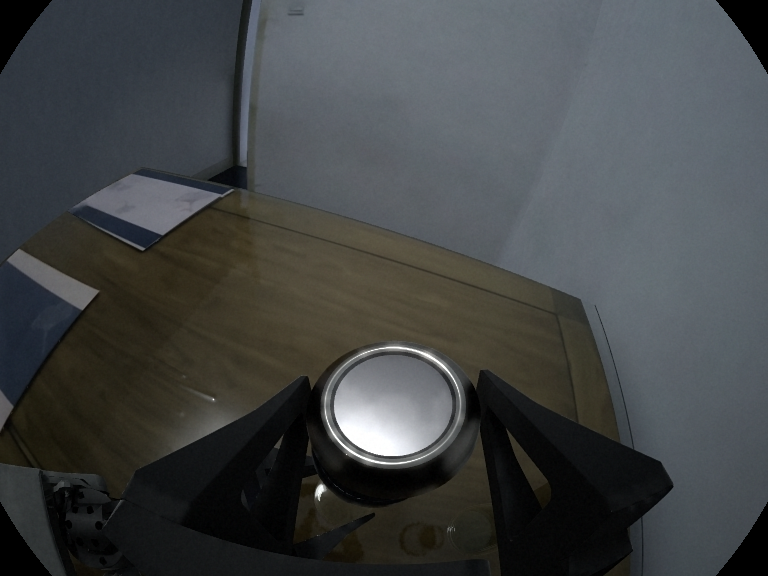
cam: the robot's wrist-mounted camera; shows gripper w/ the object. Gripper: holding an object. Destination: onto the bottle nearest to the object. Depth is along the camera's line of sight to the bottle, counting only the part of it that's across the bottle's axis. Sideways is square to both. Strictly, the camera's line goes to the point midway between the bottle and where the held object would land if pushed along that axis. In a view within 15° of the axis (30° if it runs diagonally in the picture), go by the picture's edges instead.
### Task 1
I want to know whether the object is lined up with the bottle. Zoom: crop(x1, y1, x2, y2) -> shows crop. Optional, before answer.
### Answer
crop(220, 270, 490, 540)
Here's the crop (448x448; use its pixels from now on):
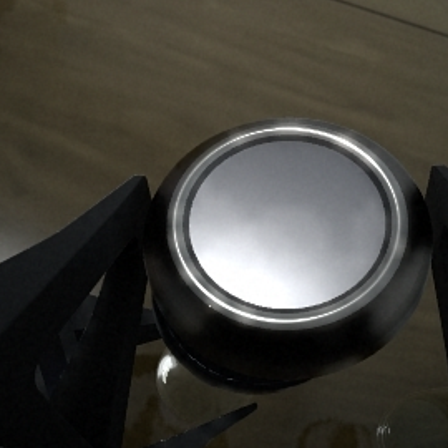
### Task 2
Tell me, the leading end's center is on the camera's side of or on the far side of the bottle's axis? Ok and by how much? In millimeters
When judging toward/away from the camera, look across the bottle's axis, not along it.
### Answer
far side, 0.3 mm
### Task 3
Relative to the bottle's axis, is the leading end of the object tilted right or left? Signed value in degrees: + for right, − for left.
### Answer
13
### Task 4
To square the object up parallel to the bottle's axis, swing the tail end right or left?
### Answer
right
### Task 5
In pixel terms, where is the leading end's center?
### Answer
(287, 242)
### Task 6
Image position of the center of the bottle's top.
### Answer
(260, 287)
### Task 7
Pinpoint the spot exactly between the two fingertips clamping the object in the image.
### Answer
(287, 195)
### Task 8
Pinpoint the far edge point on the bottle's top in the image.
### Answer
(304, 208)
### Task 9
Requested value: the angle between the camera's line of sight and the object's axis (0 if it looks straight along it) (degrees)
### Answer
27°
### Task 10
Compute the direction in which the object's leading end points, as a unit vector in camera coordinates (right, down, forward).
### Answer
[0.03, 0.78, 0.63]
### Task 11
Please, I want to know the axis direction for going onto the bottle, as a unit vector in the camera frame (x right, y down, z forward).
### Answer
[-0.20, 0.74, 0.65]
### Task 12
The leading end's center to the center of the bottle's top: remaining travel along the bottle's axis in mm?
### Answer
31.3 mm
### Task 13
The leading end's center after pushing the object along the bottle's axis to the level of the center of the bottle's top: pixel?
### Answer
(262, 287)
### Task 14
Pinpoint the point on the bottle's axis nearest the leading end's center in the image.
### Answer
(285, 242)
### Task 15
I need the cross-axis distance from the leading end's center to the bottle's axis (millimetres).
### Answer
0.6 mm
